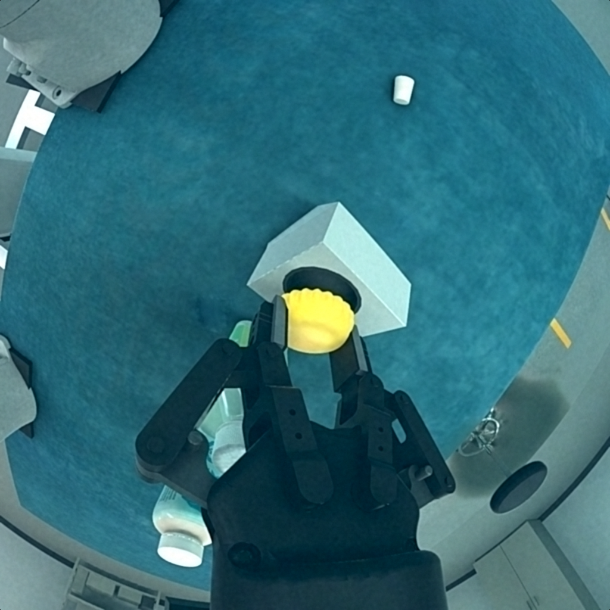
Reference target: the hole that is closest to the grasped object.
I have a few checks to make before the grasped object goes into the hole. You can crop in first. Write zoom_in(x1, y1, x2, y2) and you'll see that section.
zoom_in(240, 170, 420, 350)
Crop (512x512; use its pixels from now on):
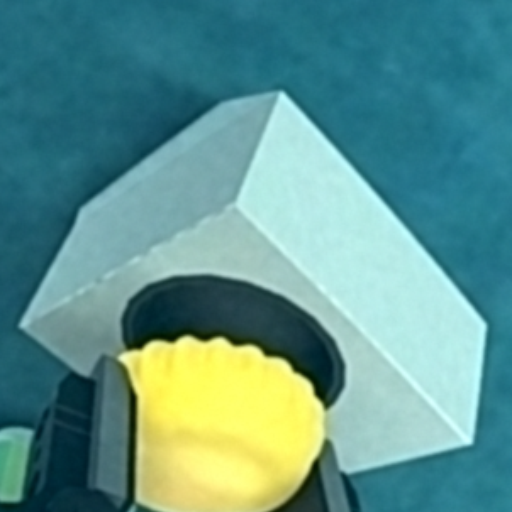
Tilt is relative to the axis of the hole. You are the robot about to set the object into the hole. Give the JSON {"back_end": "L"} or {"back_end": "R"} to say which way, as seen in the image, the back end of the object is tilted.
{"back_end": "R"}
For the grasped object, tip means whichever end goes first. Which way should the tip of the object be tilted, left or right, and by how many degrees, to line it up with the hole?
Right, 11 degrees
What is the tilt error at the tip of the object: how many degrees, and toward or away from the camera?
2° away from the camera
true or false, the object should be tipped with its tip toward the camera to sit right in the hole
true
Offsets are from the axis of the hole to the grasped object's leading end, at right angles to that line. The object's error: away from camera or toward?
Toward the camera.
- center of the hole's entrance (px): (230, 357)
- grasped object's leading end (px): (208, 401)
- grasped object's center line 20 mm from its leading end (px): (198, 487)
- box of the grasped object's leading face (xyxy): [99, 331, 318, 458]
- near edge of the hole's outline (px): (254, 292)
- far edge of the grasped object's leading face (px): (190, 455)
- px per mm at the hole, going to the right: 4.4
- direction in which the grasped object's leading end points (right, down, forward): [0.11, -0.81, 0.58]
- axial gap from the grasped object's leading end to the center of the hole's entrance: 20.4 mm
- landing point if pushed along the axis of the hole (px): (235, 326)
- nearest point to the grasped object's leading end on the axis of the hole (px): (205, 430)
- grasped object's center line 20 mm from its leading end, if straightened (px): (178, 484)
